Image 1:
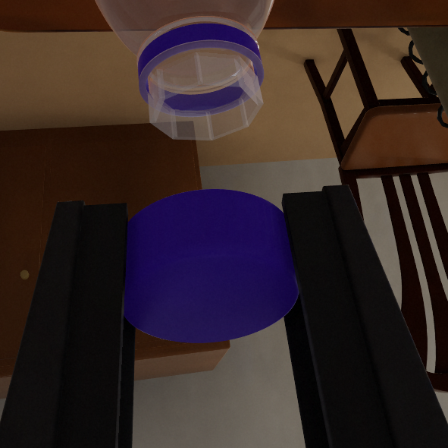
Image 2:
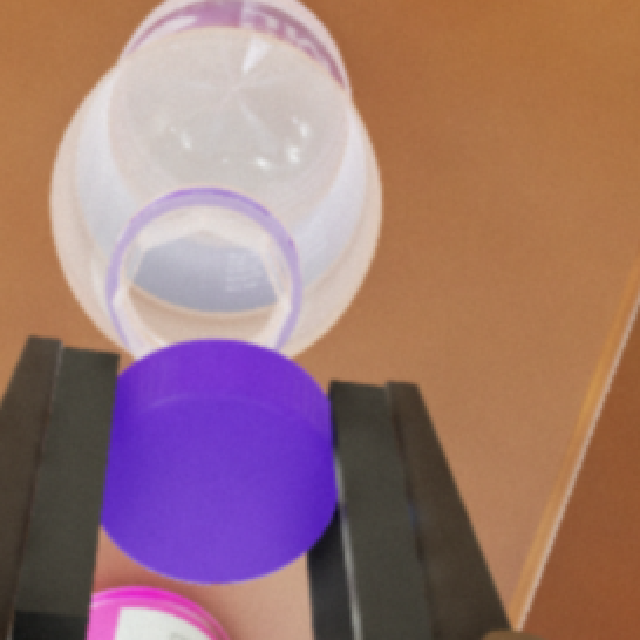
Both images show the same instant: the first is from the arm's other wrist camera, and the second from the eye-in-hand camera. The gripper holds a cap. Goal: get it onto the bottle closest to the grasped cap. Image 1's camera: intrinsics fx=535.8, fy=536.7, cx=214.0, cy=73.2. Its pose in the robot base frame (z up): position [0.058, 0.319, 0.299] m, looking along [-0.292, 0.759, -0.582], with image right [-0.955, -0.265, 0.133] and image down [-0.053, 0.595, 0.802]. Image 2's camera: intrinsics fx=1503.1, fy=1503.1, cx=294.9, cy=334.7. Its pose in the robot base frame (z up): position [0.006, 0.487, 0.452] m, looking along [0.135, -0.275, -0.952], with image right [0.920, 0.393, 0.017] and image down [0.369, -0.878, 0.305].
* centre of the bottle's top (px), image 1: (206, 113)
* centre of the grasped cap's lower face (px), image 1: (206, 243)
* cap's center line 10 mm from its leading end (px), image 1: (210, 293)
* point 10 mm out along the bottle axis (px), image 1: (212, 150)
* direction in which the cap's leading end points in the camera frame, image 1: [-0.08, -0.63, 0.77]
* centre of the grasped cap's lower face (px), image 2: (215, 439)
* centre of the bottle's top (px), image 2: (201, 307)
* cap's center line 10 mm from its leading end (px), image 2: (214, 486)
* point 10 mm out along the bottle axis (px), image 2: (198, 326)
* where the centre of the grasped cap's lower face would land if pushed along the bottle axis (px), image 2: (222, 359)
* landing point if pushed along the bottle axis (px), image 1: (187, 96)
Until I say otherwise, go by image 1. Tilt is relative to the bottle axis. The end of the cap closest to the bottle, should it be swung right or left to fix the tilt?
It should be swung left.
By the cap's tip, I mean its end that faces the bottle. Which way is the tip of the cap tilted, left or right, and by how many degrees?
Right, 2 degrees
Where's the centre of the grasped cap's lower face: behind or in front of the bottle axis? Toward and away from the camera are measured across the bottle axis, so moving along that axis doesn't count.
in front
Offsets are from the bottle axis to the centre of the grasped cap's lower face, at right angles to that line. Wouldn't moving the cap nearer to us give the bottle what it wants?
No
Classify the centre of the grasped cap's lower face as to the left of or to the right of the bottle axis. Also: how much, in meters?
left, 0.0038 m
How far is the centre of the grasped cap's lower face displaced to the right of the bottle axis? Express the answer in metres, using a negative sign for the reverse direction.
-0.0038
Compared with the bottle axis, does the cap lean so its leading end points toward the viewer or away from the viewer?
away
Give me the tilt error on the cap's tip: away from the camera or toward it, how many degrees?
Away from the camera, 15°
